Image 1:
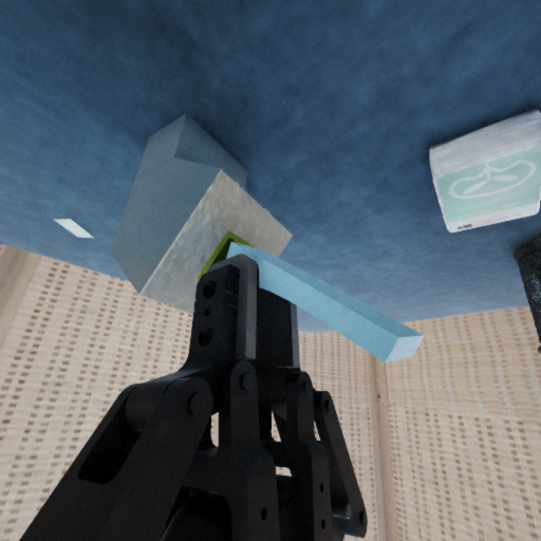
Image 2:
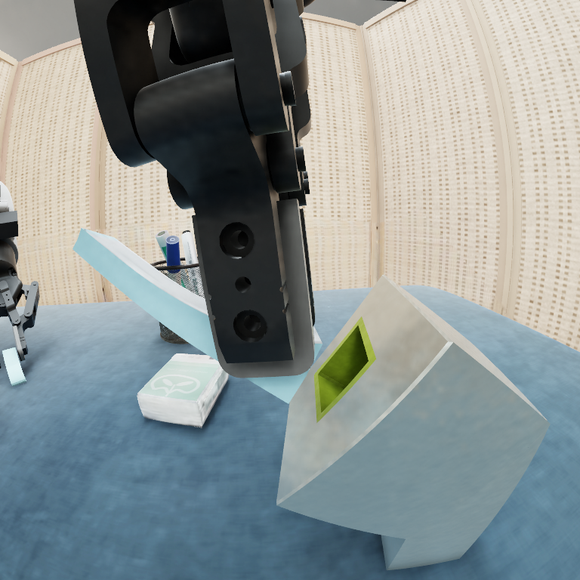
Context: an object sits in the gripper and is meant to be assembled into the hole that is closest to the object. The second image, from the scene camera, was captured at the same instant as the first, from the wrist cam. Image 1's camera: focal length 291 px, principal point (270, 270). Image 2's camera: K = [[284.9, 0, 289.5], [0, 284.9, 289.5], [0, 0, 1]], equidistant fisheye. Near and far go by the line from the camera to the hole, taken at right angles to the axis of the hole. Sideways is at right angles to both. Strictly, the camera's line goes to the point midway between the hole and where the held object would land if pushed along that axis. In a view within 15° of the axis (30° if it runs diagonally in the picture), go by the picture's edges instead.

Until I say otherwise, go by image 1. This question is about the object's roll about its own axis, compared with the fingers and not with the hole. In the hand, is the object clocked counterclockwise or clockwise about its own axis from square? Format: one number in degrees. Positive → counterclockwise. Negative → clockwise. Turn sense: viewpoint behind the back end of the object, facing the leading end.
+11
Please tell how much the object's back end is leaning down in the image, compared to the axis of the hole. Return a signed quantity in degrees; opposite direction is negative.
-1
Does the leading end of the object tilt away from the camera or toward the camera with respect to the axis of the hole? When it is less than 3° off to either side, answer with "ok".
ok
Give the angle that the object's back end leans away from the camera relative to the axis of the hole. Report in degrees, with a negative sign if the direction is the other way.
+1
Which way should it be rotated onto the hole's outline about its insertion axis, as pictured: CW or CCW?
CW
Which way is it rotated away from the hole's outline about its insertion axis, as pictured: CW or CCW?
CCW
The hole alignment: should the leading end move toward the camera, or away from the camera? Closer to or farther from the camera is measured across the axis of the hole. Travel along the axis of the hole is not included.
away
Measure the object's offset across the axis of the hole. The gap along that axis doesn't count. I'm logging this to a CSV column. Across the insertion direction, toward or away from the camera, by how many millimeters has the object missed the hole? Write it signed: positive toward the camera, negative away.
6.5
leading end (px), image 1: (241, 264)
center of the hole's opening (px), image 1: (234, 265)
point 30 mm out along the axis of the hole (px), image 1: (271, 291)
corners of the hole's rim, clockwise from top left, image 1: (231, 234), (262, 256), (237, 294), (203, 277)
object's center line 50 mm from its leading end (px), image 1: (327, 315)
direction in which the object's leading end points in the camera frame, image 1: [-0.63, -0.35, 0.70]
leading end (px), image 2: (303, 366)
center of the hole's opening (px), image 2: (339, 368)
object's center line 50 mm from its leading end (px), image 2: (155, 274)
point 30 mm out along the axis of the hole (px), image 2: (257, 317)
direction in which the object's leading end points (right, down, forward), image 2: [0.85, 0.52, 0.07]
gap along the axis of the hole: 11.8 mm
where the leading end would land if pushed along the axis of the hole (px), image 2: (336, 385)
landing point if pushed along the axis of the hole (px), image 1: (228, 256)
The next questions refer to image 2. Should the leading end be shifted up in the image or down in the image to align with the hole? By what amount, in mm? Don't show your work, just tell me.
up, 5.0 mm
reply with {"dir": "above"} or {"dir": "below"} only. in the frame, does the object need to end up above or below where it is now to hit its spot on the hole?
{"dir": "above"}
